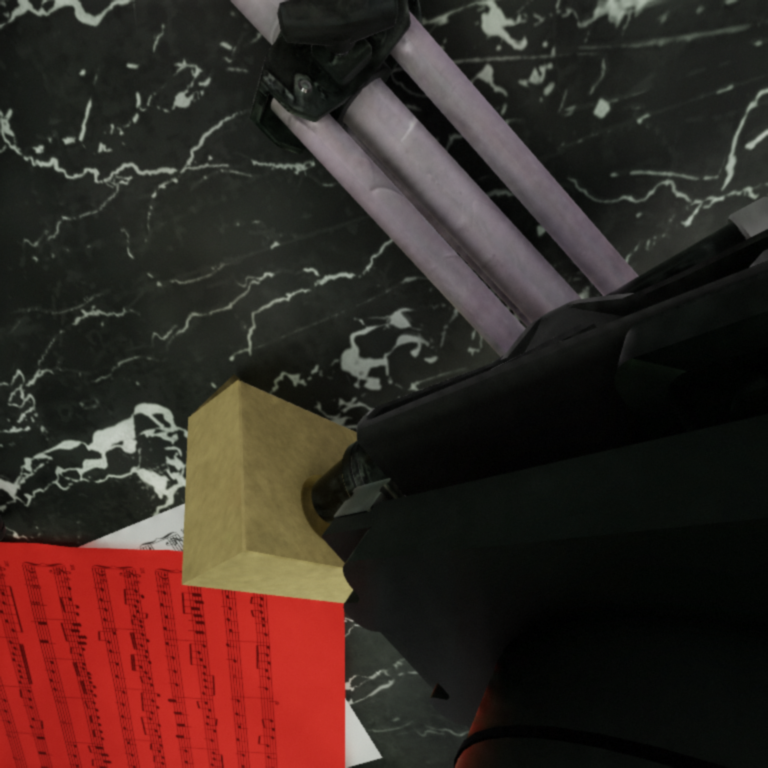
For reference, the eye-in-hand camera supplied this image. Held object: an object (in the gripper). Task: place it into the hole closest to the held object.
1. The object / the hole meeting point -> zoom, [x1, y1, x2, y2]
[250, 440, 390, 580]
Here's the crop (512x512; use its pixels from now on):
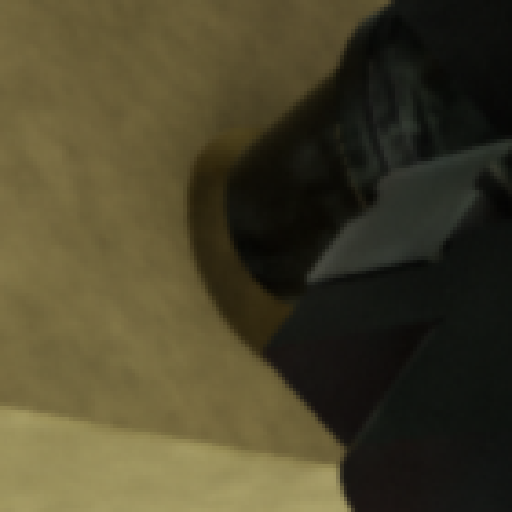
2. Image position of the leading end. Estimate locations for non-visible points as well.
(281, 226)
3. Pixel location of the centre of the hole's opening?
(284, 249)
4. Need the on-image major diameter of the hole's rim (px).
268
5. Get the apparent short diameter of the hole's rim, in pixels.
165
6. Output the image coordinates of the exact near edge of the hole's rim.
(207, 291)
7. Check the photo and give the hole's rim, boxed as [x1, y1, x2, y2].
[186, 126, 374, 378]
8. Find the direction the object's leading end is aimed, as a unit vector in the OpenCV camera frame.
[-0.73, 0.44, 0.52]
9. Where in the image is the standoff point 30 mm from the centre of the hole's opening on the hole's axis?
(505, 131)
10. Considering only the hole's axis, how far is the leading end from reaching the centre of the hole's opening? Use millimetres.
2 mm
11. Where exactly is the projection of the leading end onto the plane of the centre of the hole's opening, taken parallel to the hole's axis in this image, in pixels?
(270, 232)
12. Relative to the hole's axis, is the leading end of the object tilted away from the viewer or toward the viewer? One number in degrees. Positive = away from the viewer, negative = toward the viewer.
+5
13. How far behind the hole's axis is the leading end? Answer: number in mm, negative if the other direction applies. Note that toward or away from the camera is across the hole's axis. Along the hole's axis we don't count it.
-1
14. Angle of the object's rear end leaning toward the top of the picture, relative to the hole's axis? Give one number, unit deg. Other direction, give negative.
-2
